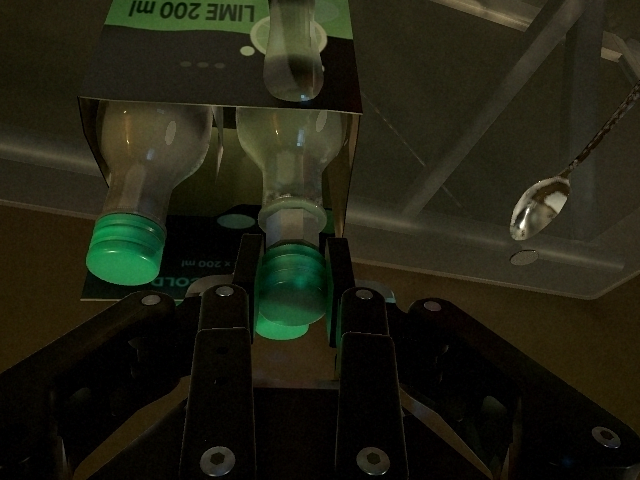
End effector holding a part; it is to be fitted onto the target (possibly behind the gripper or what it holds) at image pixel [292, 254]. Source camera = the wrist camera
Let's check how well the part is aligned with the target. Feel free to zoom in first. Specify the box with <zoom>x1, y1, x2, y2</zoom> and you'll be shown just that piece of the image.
<zoom>240, 220, 360, 340</zoom>
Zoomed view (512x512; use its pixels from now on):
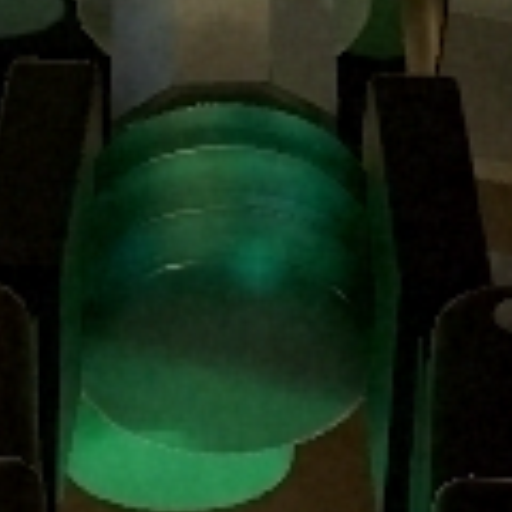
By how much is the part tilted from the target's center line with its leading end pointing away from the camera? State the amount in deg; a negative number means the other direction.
13.9
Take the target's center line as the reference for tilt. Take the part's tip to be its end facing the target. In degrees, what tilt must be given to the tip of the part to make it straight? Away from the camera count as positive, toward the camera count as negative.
-13.9°
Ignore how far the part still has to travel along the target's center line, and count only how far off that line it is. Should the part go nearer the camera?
Yes
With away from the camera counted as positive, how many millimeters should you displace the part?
-1.9 mm
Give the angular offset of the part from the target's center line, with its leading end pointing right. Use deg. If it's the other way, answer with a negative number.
0.0
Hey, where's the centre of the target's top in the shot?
(225, 145)
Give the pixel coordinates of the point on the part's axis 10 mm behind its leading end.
(225, 301)
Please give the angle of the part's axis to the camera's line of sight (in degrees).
45.6°
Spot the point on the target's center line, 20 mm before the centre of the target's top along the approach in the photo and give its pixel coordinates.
(225, 359)
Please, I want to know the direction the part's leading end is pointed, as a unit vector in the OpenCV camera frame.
[-0.04, -0.67, 0.74]
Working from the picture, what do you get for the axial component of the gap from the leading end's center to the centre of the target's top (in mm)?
5.4 mm
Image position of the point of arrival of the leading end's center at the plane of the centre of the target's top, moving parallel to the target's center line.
(226, 157)
